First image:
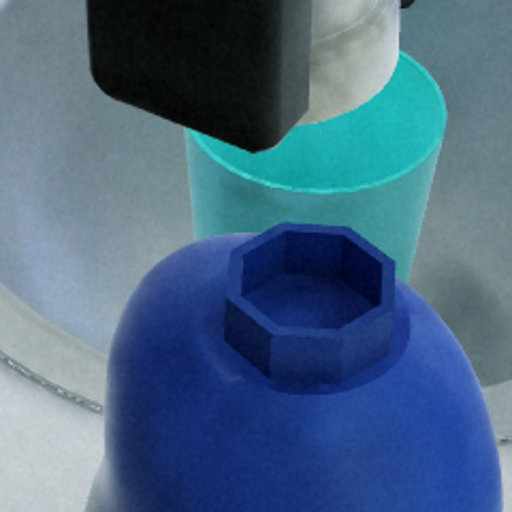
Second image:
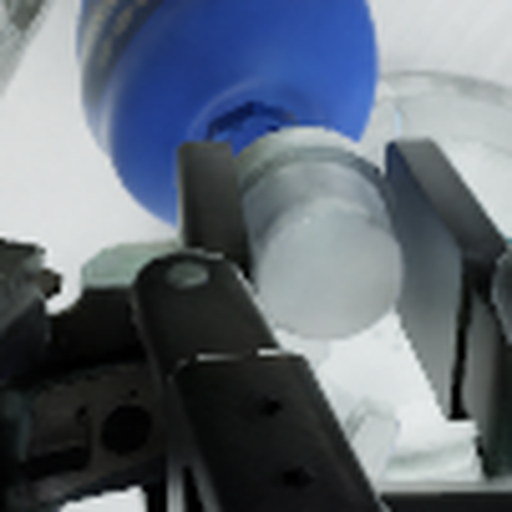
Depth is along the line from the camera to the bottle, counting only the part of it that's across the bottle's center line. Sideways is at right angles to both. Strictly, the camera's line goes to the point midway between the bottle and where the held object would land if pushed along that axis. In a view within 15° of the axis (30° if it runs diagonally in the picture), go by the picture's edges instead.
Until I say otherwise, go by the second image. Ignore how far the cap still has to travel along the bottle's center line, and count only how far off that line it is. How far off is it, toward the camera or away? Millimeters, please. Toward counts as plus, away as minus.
+5.5 mm
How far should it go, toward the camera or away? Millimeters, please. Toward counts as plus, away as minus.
-5.5 mm
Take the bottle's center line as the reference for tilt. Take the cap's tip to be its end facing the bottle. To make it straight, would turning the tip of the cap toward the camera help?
Yes
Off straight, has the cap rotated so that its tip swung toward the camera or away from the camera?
Away from the camera
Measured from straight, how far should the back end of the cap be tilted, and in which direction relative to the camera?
4°, away from the camera
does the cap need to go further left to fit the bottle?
yes
